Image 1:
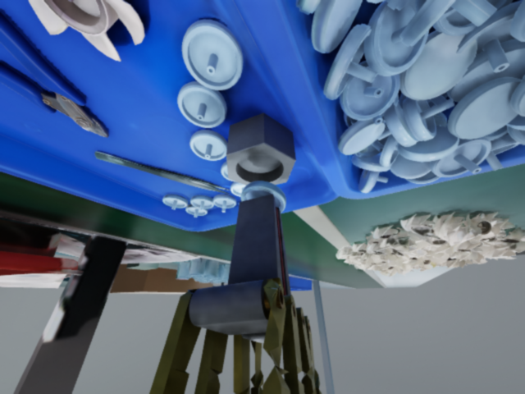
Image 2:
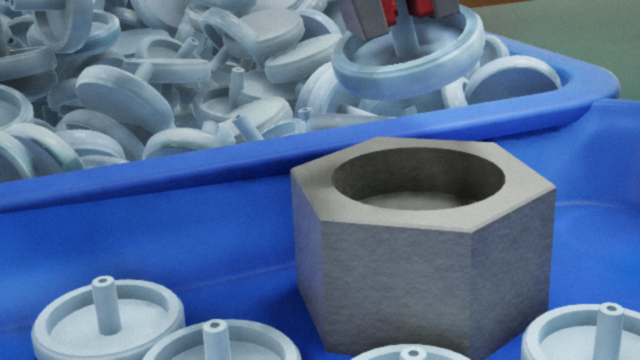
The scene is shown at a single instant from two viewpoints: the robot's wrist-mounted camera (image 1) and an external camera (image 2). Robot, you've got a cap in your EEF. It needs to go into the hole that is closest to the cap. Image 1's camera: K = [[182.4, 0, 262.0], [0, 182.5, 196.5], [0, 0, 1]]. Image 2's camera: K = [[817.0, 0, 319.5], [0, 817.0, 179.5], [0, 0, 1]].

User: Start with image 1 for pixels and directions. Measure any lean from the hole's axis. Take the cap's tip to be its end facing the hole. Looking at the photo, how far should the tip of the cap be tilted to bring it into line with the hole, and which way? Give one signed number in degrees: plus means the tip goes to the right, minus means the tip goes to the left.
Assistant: -13°

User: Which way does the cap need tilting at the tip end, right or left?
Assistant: Left

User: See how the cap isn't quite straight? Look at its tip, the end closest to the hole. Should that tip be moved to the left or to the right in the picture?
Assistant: Left

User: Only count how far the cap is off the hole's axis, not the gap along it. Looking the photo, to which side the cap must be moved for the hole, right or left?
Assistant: Left

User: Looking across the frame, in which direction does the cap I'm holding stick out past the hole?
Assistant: To the right.

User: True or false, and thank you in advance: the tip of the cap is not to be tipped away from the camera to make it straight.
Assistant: True

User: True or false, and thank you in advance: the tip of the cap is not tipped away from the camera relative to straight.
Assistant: False

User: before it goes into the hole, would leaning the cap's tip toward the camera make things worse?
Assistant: no

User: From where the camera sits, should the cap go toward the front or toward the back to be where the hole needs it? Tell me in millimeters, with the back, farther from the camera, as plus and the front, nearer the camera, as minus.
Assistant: +2 mm
